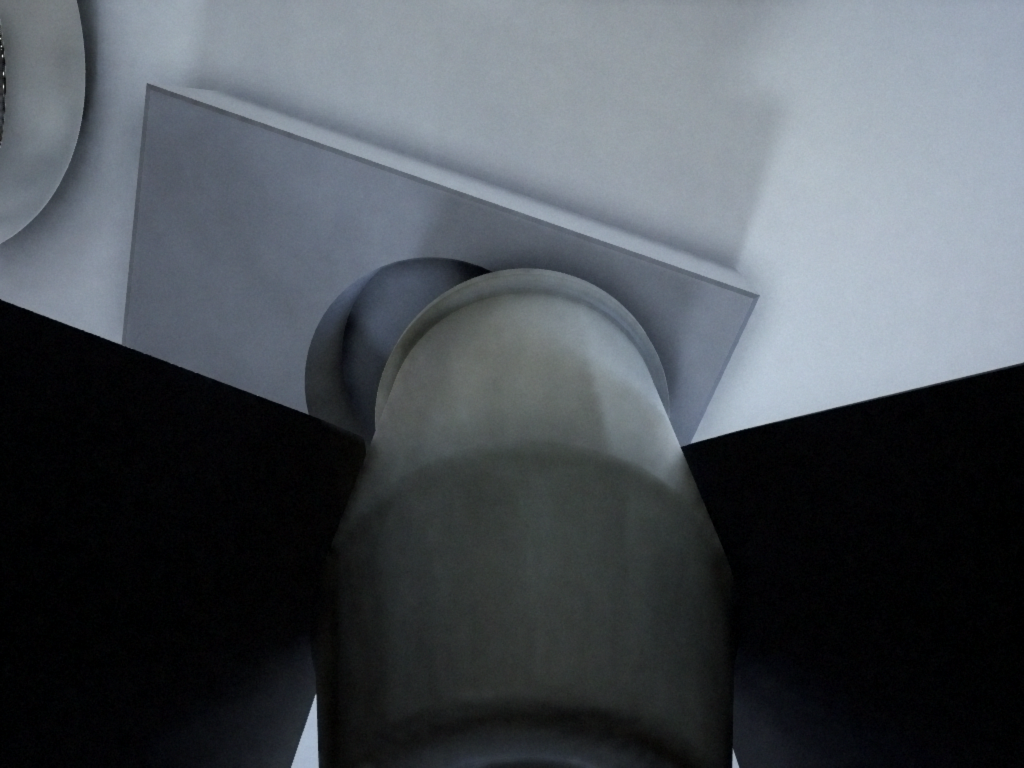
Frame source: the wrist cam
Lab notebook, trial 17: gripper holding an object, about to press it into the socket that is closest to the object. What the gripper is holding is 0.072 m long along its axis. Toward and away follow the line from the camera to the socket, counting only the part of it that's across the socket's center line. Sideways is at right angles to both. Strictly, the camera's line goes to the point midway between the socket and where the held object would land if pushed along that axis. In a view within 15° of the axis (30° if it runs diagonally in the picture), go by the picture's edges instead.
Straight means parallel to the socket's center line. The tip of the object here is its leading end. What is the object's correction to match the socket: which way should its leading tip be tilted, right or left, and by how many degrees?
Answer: Right, 8 degrees

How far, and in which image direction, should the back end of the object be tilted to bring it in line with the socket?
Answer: 8° to the left

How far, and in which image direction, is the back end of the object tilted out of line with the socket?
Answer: 8° to the right

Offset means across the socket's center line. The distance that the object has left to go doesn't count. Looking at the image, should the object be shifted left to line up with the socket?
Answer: Yes

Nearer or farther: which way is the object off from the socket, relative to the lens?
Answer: Nearer
